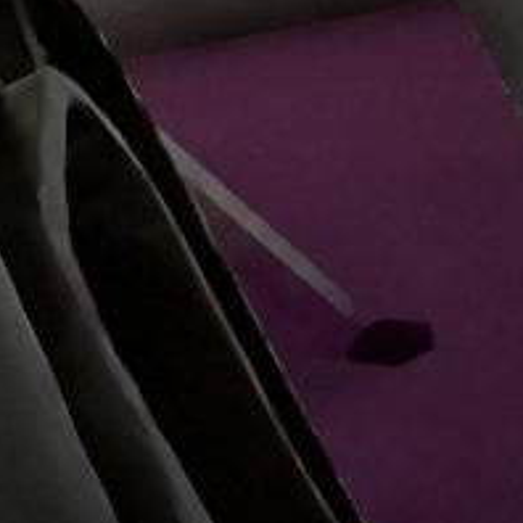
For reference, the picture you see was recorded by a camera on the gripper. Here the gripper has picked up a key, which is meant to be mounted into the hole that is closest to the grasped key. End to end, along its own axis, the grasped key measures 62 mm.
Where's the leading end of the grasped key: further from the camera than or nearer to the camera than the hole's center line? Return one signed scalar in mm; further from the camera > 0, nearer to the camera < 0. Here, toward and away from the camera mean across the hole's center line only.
-4.3

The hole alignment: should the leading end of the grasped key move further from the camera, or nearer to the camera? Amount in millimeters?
further, 4.3 mm

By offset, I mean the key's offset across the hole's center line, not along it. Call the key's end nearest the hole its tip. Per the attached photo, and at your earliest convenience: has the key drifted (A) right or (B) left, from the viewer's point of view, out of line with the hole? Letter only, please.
B

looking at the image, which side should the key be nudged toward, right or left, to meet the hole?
right

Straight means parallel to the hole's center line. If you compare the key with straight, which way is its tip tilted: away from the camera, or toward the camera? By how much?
Away from the camera, 37 degrees

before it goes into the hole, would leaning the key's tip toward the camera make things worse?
no

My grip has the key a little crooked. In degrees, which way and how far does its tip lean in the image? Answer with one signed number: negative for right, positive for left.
-17°

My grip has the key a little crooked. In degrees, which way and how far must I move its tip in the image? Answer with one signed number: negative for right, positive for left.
17°
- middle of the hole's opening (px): (389, 342)
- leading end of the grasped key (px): (330, 330)
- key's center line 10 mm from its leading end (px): (261, 270)
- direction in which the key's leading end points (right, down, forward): [0.53, 0.48, 0.70]
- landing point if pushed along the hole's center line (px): (340, 386)
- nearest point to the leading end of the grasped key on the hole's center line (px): (379, 287)
